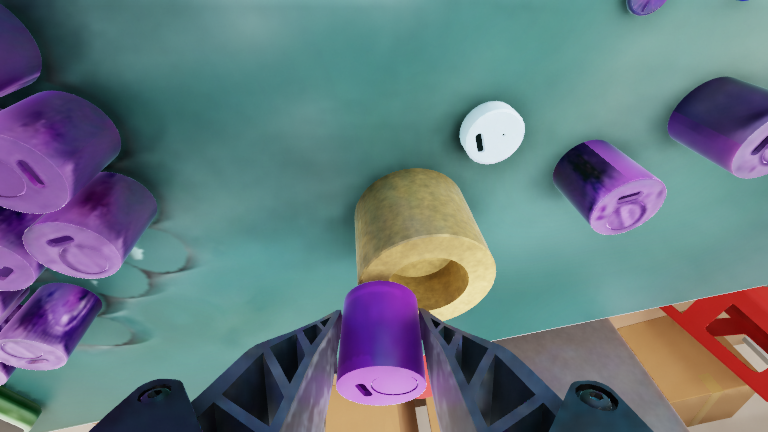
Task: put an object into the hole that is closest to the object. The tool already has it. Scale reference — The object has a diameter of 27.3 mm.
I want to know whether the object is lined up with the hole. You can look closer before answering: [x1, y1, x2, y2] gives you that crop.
[210, 122, 520, 432]
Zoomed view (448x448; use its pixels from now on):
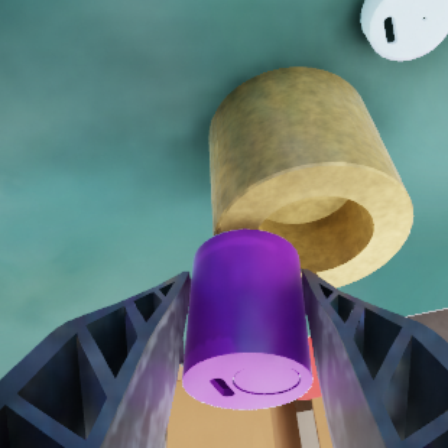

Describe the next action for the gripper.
Tilt the object's tail end 5 degrees right, pivoting on its leading end. Shift the object 18.4 mm right and 1.6 mm towards the camera. Then slide it straight in.

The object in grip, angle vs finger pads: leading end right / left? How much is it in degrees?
0 degrees
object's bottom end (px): [246, 262]
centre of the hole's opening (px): [314, 238]
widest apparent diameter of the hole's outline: 121 px
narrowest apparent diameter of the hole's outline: 74 px
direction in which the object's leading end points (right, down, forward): [-0.02, -0.64, 0.77]
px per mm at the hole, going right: 3.9
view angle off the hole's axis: 53 degrees
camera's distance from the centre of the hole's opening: 12.7 cm
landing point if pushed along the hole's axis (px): [245, 253]
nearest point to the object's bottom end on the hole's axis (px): [316, 246]
